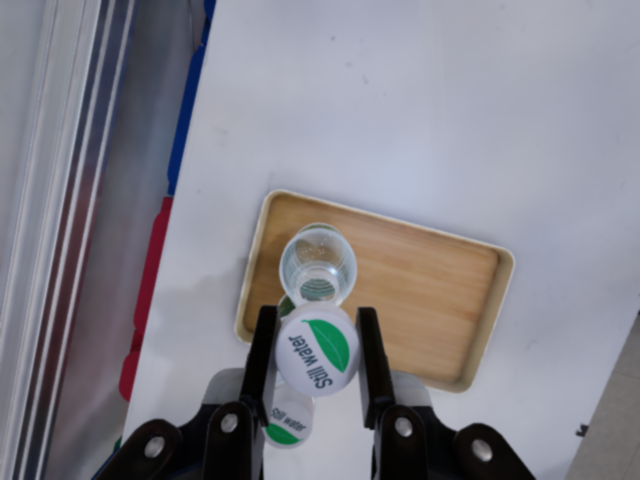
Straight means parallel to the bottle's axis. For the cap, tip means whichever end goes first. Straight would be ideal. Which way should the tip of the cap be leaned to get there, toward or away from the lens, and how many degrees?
Toward the lens, 9.5°
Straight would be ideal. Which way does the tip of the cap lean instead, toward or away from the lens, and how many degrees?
Away from the lens, 9.5°
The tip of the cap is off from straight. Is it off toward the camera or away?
away
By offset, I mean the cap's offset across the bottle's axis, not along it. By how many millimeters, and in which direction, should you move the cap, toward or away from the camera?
5.9 mm toward the camera
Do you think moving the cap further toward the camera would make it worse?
No
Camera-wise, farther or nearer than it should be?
Farther
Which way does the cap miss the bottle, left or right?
right
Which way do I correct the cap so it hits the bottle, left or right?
left
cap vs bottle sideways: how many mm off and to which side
1.0 mm, right
